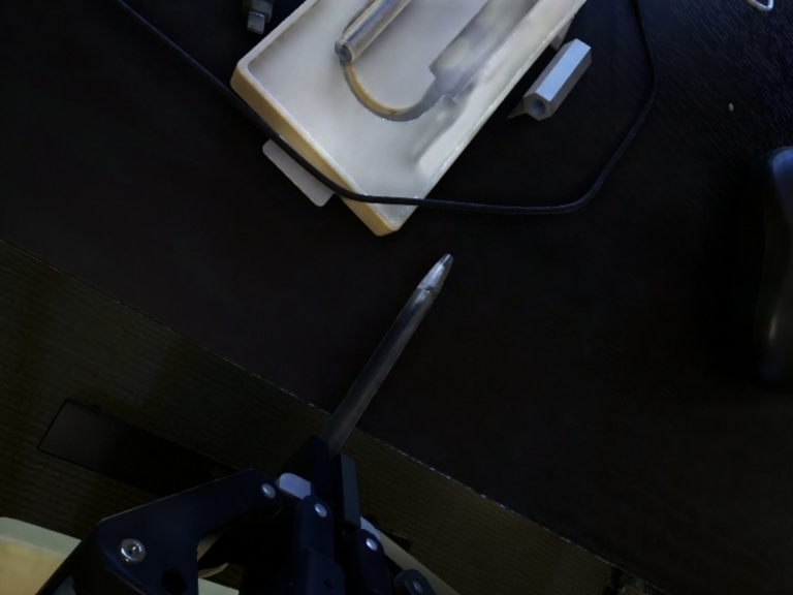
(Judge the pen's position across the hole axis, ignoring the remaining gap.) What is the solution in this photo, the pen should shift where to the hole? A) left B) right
A
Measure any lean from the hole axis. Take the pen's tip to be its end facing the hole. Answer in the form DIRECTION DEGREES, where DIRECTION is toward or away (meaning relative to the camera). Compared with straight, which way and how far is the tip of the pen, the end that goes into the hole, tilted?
away 2
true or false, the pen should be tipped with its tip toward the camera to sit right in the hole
true
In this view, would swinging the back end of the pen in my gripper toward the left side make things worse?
No
